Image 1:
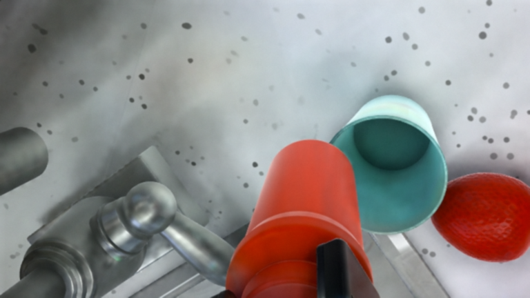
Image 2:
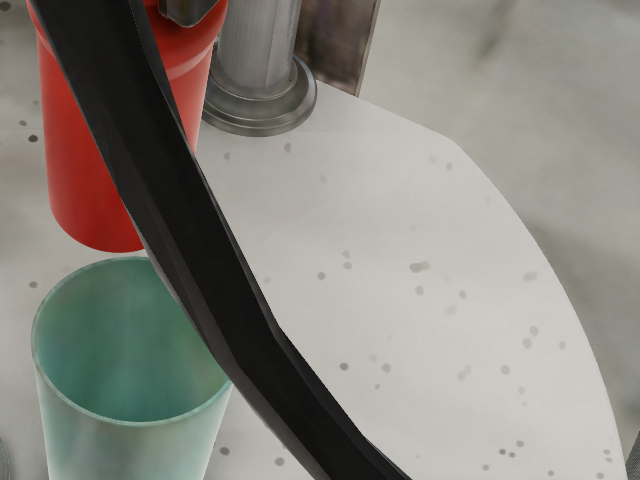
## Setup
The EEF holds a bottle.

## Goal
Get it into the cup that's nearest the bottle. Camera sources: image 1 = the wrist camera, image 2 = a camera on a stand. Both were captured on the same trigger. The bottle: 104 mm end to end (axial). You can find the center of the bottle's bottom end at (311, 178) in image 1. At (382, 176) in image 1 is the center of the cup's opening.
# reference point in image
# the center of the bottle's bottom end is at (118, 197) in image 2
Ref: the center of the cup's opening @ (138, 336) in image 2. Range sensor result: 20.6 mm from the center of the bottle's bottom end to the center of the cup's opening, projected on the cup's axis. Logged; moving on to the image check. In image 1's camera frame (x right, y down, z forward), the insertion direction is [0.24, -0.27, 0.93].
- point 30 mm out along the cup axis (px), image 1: (376, 204)
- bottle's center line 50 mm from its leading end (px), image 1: (303, 246)
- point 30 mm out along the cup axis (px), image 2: (146, 252)
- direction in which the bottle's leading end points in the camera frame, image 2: [-0.14, 0.53, 0.84]
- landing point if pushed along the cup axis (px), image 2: (114, 255)
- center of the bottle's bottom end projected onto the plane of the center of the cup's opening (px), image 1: (320, 162)
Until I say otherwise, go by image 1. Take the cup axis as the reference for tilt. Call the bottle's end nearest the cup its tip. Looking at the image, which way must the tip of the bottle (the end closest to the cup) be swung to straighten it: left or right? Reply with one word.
right
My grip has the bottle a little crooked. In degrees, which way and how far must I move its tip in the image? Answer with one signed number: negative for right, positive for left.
-8°
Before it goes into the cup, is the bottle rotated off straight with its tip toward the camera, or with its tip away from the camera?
It's rotated with its tip toward the camera.
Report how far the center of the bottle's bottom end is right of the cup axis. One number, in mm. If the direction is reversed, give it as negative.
-24.3
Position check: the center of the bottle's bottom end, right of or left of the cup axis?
left
